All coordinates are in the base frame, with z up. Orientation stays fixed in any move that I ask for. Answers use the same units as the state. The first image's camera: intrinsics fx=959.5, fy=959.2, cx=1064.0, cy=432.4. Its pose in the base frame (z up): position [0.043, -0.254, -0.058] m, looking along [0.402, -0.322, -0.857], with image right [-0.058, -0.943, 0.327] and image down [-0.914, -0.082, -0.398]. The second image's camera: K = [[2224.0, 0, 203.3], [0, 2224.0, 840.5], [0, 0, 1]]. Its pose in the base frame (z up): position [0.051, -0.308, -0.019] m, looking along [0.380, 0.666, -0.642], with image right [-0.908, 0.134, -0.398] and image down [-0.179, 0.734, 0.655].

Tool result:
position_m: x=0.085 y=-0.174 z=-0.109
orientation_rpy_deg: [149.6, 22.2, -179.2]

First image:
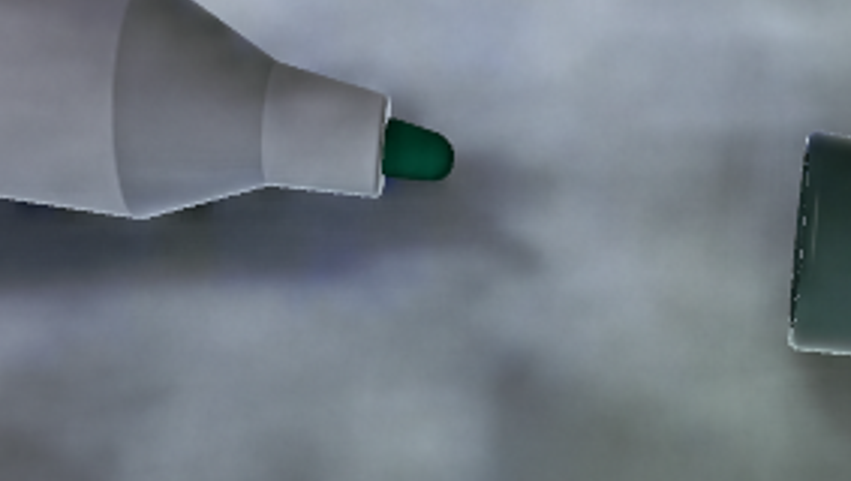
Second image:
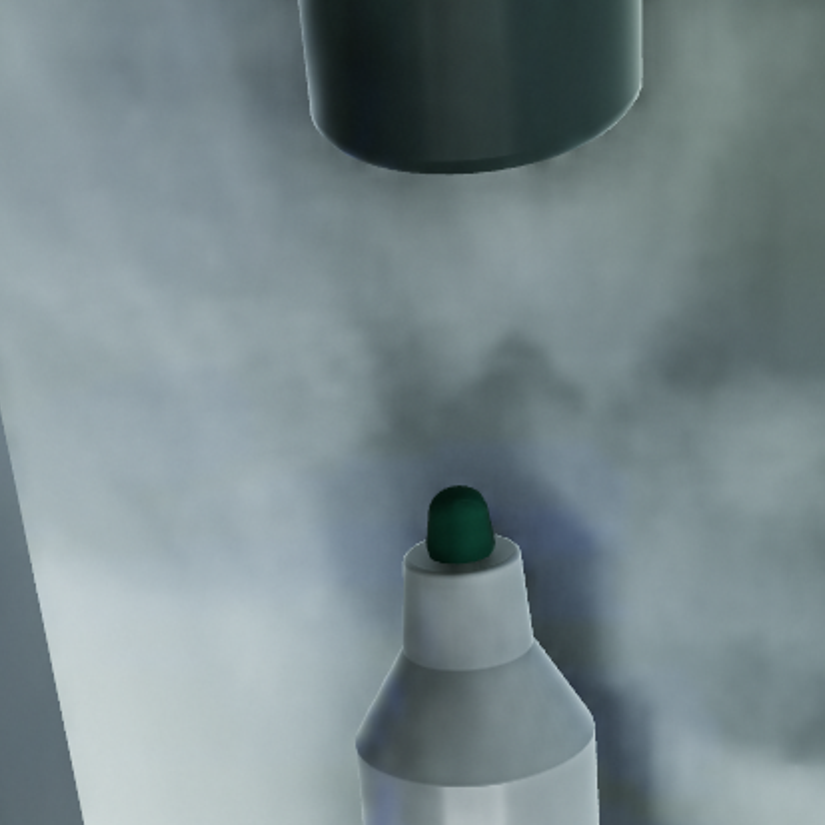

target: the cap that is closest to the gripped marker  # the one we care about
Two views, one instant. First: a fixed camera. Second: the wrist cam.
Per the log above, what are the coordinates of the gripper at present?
x=0.085 y=-0.174 z=-0.109
